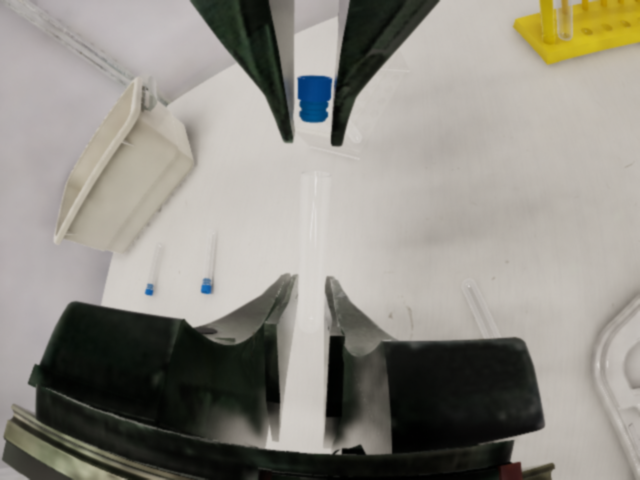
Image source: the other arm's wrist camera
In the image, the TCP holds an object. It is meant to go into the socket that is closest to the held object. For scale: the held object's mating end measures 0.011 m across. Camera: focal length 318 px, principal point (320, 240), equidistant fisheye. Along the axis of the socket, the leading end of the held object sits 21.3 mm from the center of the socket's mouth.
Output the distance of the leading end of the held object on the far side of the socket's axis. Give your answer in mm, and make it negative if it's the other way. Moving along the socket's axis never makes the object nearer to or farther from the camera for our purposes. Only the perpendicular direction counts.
0.4
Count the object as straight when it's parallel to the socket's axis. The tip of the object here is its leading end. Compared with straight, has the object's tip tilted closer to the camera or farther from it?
Farther from the camera.
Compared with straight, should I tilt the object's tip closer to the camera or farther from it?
Closer to the camera.
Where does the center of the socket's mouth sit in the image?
(316, 173)
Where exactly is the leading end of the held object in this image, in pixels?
(313, 119)
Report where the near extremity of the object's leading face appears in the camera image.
(313, 123)
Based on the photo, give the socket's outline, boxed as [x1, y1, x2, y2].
[301, 171, 330, 176]
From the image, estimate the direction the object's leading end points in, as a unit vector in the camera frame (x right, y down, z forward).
[-0.04, 0.81, 0.59]
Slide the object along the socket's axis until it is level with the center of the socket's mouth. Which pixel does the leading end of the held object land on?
(311, 173)
